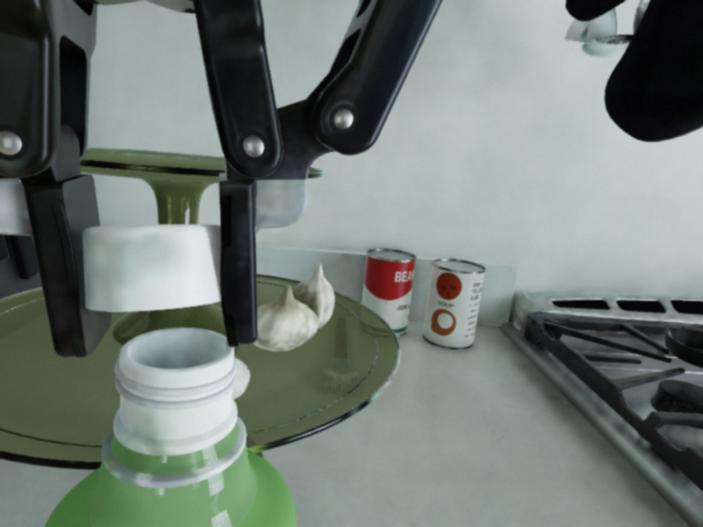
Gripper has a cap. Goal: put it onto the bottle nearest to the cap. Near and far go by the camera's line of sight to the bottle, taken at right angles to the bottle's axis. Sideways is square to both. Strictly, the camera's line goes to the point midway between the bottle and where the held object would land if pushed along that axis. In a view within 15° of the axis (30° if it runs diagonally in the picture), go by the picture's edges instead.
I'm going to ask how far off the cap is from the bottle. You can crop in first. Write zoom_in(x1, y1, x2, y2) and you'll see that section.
zoom_in(0, 160, 280, 440)
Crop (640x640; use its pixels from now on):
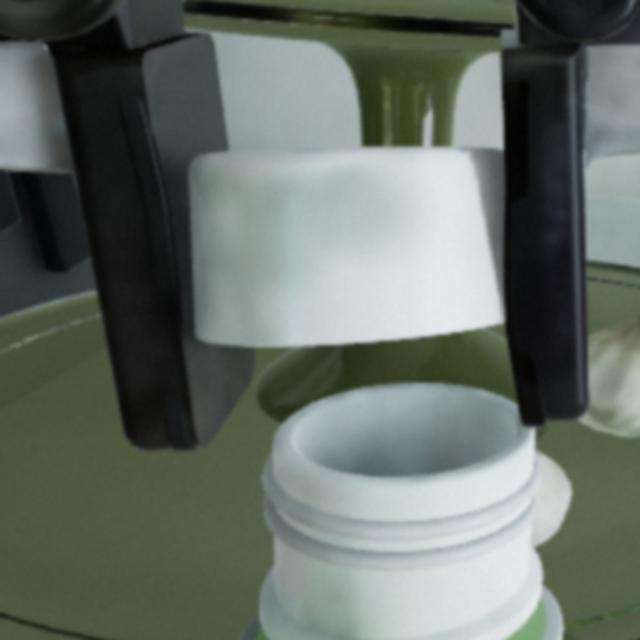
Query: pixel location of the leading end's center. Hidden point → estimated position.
(368, 322)
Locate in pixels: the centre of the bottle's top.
(409, 426)
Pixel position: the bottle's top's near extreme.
(411, 483)
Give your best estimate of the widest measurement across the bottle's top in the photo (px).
264
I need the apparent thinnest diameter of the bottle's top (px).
102
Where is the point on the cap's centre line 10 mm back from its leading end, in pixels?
(362, 222)
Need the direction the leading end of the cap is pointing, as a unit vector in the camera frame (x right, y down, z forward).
[0.03, 1.00, 0.06]
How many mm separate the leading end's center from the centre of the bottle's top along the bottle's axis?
12 mm
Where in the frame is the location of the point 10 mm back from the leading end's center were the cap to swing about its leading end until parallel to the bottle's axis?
(367, 225)
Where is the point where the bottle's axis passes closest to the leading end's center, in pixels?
(409, 316)
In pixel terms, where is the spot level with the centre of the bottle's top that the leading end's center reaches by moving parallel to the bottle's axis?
(368, 435)
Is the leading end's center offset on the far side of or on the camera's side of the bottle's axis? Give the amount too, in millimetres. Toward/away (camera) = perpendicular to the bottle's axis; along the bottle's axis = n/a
2 mm to the camera's side
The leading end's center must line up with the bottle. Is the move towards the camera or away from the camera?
away
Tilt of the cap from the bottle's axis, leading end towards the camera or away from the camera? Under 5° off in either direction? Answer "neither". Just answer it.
towards
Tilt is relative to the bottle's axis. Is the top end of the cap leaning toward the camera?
No
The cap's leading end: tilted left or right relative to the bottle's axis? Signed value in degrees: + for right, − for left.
3
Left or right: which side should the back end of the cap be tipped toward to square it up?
Right
